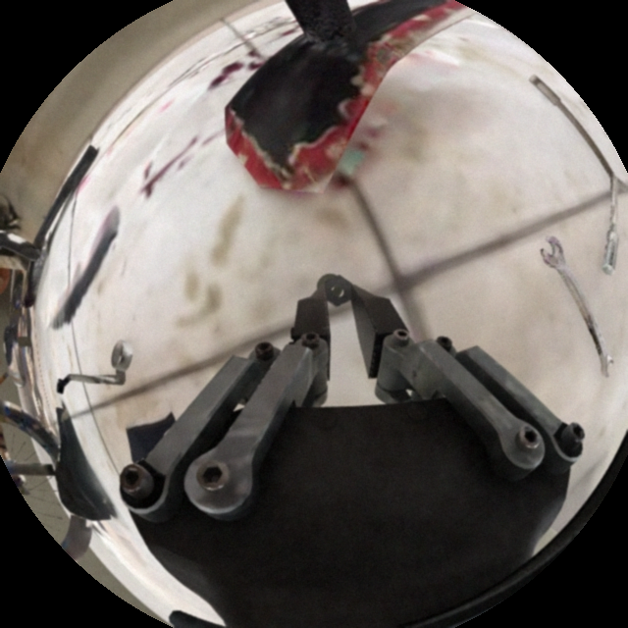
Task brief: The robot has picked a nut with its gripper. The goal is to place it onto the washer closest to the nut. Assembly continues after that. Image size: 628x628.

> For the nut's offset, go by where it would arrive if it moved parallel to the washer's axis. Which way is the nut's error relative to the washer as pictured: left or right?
Right
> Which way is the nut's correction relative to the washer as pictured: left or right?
Left
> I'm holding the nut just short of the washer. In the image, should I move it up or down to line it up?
up
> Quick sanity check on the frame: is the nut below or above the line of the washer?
Below
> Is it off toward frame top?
No
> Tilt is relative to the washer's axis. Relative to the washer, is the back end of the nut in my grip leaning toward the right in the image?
Yes
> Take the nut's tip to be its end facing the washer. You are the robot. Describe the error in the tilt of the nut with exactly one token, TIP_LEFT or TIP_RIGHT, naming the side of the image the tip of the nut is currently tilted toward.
TIP_LEFT
